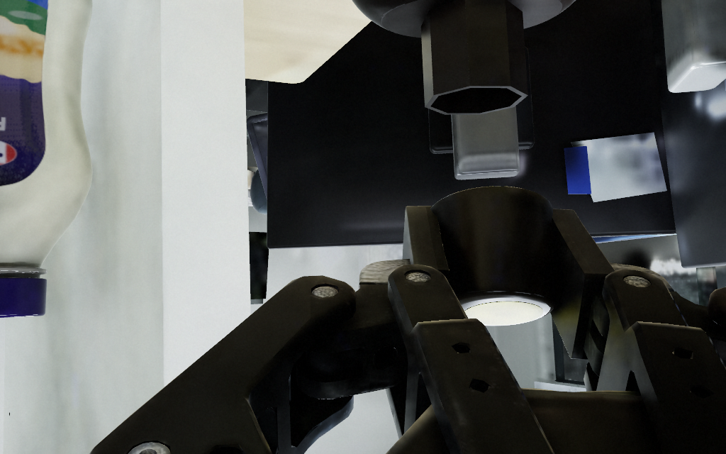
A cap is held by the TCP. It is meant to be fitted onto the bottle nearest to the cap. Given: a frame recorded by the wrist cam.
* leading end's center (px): (488, 214)
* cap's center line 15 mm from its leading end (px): (492, 268)
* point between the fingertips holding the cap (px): (485, 242)
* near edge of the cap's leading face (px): (487, 185)
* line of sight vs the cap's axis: 65 degrees
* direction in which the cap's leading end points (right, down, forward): [0.02, -0.91, 0.42]
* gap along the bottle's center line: 29 mm
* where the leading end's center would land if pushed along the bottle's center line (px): (482, 105)
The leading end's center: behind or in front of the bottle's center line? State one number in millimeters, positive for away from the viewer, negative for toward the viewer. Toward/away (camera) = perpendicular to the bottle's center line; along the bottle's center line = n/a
4
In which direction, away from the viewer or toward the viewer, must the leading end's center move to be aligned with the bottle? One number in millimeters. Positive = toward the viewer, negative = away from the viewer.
4
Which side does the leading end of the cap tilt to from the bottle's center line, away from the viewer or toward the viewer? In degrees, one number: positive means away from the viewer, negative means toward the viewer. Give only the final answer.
19
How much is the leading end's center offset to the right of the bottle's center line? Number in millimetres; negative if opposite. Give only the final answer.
2
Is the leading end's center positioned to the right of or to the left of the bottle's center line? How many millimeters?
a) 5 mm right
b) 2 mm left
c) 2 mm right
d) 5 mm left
c
